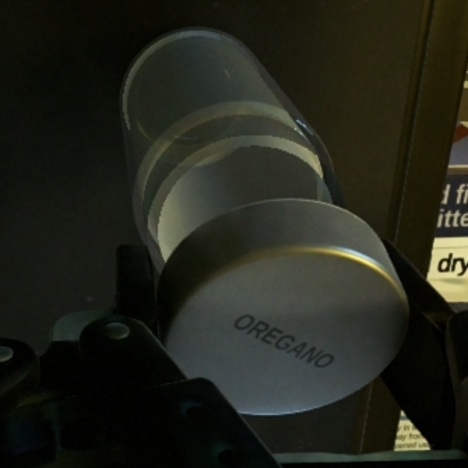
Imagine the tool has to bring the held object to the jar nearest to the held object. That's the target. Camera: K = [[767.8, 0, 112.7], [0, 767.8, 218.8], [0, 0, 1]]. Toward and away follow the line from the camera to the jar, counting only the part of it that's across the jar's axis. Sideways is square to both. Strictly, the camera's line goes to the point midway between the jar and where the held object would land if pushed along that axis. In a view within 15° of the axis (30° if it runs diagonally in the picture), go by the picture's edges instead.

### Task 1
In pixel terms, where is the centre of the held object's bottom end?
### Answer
(271, 288)

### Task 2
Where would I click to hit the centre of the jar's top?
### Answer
(235, 203)

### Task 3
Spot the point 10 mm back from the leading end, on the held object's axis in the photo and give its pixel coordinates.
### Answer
(281, 326)

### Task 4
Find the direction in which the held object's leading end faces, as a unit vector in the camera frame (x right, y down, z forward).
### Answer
[-0.02, -0.63, 0.78]

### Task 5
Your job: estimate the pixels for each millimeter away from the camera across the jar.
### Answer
4.2

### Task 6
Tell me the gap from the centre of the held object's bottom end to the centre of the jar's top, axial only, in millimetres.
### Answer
20.4 mm

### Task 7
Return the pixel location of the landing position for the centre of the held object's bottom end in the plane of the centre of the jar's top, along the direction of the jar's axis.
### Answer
(250, 239)

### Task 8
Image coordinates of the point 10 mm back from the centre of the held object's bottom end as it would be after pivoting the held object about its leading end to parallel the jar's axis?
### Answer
(283, 316)

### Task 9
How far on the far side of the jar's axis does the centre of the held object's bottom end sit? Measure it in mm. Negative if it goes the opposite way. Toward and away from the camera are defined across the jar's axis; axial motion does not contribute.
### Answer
9.6

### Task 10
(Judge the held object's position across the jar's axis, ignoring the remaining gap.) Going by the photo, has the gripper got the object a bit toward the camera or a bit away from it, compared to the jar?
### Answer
A bit away from the camera, 9.6 mm.

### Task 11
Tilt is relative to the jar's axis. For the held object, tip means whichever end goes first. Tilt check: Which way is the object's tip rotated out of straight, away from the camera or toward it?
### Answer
The tip is rotated 11° toward the camera.

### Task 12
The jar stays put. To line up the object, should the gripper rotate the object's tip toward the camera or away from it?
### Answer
Rotate the tip 11° away from the camera.
